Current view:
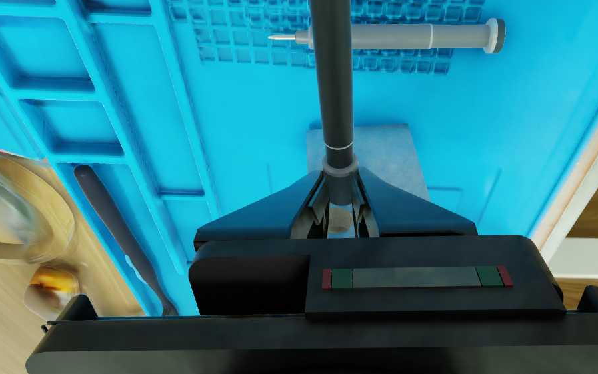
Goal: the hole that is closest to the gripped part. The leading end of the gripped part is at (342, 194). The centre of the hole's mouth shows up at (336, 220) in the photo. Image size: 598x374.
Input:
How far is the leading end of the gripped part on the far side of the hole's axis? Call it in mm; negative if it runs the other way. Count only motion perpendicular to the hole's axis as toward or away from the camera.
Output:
-2
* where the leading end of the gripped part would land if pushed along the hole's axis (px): (343, 223)
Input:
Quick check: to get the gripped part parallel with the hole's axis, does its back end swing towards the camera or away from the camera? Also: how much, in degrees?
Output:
away, 5.0°
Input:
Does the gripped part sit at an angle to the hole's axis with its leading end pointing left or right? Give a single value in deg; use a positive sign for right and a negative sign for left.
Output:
1.1
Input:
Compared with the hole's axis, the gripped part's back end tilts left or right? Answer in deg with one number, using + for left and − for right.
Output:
1.1
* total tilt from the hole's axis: 5.1°
